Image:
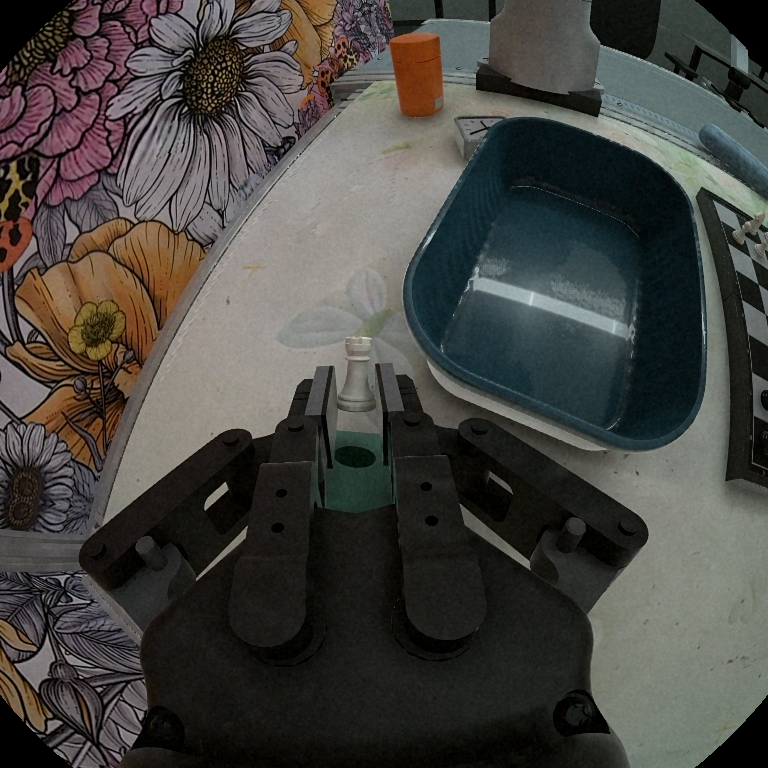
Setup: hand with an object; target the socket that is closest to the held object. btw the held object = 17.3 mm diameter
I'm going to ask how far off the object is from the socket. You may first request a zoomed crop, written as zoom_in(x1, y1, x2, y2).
zoom_in(240, 280, 460, 500)
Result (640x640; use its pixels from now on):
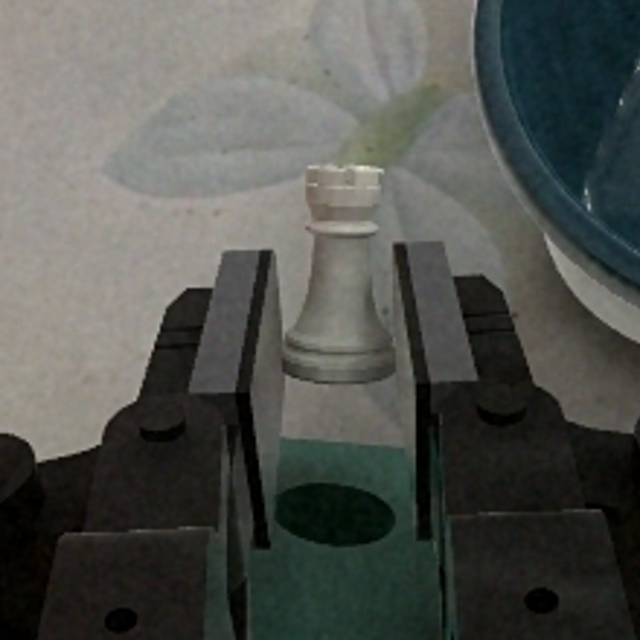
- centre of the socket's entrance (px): [333, 513]
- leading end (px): [337, 369]
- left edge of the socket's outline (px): [271, 505]
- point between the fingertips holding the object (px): [336, 331]
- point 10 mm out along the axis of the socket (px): [340, 454]
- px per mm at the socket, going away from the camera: 3.3
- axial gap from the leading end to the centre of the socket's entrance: 22.2 mm
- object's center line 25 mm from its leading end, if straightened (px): [358, 199]
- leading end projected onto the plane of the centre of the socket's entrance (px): [322, 504]

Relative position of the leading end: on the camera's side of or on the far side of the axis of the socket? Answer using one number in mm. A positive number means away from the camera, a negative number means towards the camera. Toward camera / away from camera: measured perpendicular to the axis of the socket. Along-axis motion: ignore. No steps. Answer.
2.4

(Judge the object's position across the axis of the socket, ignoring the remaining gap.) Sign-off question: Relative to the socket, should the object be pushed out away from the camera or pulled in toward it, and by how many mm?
In toward the camera, 2.4 mm

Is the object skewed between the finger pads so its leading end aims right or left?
left

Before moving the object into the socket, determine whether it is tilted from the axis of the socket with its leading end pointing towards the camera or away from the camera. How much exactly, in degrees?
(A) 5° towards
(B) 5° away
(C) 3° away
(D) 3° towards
A

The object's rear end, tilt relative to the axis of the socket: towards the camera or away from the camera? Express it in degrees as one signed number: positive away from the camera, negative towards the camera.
5

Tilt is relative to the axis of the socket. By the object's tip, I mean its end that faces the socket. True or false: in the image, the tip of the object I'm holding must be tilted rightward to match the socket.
False

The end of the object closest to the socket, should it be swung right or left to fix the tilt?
It should be swung left.
